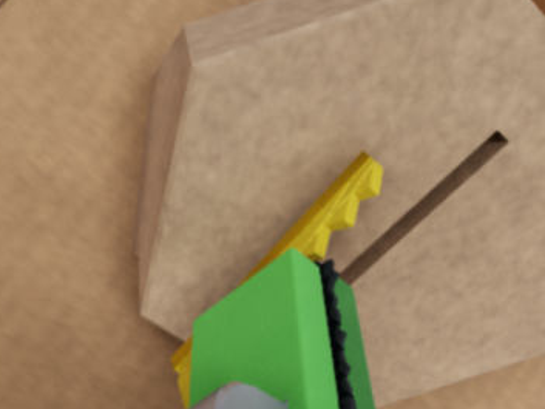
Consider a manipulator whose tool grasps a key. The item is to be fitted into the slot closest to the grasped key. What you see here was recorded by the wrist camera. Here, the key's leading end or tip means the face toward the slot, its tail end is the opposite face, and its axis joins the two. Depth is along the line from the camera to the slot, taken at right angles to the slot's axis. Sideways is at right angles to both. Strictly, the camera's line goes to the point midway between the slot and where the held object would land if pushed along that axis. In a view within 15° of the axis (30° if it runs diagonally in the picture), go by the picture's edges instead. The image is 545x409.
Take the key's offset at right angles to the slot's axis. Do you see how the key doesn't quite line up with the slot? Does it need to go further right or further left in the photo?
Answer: It needs to go further right.

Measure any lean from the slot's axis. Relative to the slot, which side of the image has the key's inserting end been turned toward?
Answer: Left

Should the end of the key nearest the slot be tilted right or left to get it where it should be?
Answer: right

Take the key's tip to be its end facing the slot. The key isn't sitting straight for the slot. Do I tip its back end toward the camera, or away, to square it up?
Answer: Away

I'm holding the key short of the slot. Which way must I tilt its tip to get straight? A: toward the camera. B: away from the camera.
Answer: A
